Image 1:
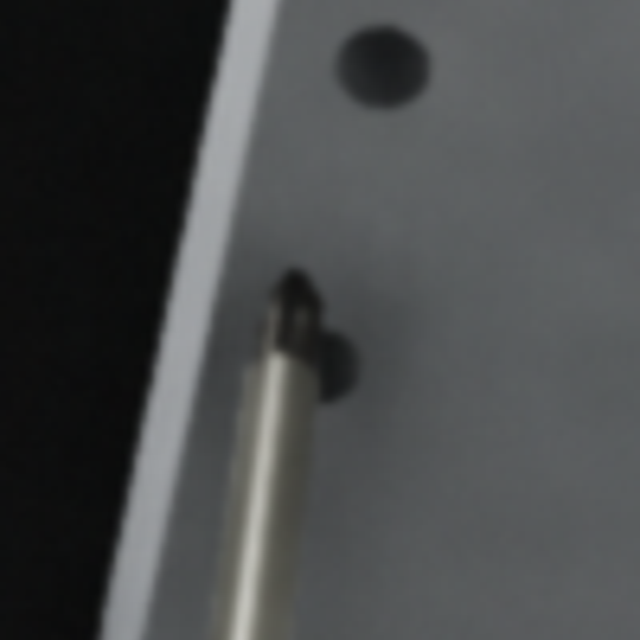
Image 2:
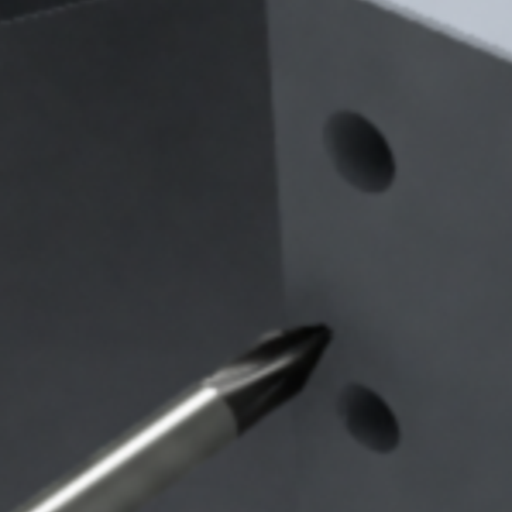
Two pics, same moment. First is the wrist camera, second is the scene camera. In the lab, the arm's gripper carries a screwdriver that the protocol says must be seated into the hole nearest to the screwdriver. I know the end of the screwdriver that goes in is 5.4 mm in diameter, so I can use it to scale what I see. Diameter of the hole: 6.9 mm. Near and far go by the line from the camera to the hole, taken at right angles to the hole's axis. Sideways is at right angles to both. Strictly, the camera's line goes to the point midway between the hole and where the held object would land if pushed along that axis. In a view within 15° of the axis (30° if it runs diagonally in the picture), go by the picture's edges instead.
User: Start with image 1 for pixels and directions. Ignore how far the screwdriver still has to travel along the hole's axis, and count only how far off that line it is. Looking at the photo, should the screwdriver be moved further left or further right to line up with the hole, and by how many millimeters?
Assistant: Further right, 1.6 mm

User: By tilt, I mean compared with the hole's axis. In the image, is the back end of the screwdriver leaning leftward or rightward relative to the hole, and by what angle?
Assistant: Leftward, 4°

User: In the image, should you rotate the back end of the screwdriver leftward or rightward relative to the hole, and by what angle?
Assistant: Rightward, 4°

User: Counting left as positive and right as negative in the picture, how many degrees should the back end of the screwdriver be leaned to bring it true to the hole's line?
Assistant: -4°

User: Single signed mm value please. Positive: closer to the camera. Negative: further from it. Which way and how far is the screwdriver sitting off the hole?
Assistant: 8.9

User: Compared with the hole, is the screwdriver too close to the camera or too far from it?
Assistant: Too close

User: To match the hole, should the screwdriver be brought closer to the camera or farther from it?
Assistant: Farther
